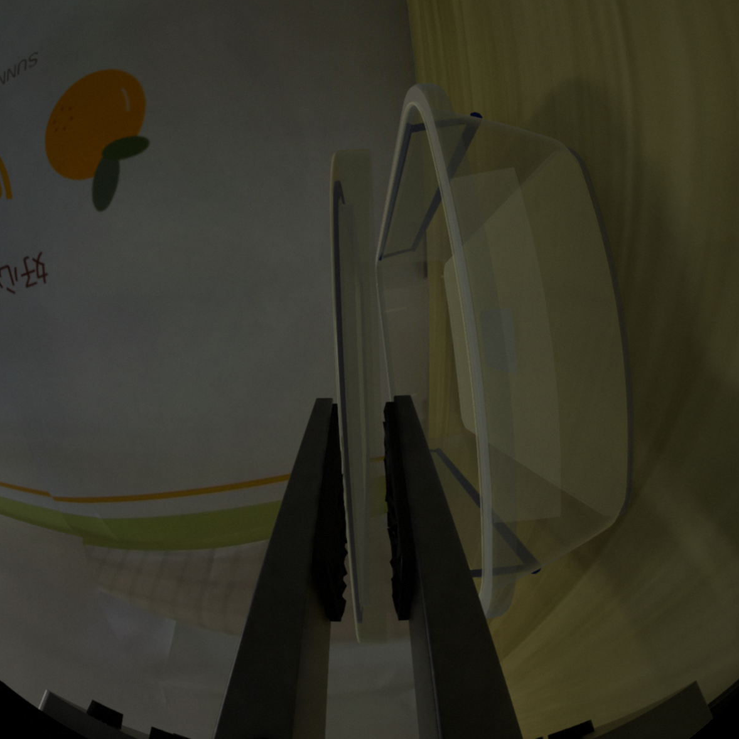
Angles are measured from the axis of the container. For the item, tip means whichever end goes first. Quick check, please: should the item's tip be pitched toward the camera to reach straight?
No

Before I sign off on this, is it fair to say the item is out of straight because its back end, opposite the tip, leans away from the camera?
Yes

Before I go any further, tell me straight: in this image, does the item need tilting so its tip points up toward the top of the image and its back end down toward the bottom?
Yes

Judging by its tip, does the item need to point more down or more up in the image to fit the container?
up

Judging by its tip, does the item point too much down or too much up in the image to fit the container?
down

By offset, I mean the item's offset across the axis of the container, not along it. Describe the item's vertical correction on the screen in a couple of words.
Move it up

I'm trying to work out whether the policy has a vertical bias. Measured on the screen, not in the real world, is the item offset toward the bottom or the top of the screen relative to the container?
Bottom

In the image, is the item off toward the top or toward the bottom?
Bottom
